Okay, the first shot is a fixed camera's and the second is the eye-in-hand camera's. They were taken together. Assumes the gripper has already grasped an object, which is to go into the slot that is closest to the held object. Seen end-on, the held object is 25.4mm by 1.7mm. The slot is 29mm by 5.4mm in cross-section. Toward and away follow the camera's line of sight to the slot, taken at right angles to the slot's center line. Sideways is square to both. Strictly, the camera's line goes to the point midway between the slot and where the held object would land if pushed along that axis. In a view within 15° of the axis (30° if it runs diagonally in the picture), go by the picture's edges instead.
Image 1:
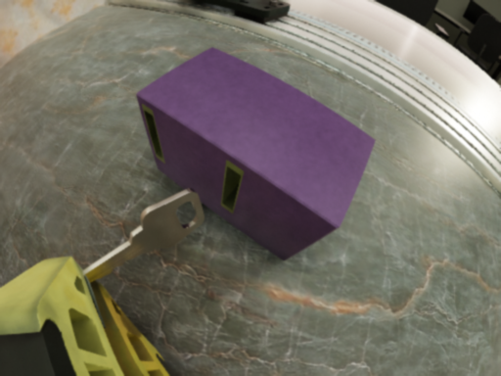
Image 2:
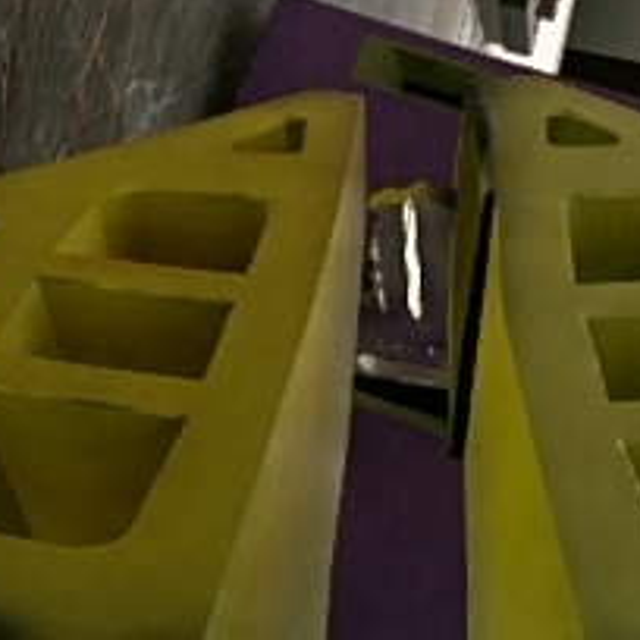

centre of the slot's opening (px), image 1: (230, 191)
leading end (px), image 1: (200, 205)
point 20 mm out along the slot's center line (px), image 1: (194, 233)
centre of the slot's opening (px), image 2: (380, 386)
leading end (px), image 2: (424, 378)
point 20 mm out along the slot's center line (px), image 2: (355, 387)
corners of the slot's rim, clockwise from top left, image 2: (279, 326), (499, 404), (485, 444), (264, 365)
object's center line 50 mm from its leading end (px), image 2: (418, 196)
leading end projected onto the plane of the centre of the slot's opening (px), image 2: (434, 378)
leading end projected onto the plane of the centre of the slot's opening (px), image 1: (224, 178)

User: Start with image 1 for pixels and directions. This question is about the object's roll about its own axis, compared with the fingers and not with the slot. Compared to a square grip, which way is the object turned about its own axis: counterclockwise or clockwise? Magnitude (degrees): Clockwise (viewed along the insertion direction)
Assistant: clockwise, 9 degrees

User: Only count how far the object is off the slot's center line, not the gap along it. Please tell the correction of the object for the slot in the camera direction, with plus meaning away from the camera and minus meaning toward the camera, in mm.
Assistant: +4.9 mm

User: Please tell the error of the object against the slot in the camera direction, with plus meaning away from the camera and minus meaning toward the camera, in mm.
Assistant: -4.9 mm

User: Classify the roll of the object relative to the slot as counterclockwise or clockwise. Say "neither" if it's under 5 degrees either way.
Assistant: counterclockwise

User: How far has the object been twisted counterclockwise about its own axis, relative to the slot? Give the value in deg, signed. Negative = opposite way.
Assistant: 11

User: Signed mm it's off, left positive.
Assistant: 4.6 mm

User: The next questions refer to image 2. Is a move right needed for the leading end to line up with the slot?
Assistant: no

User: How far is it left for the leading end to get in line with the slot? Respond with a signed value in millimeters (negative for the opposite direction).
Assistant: 6.6
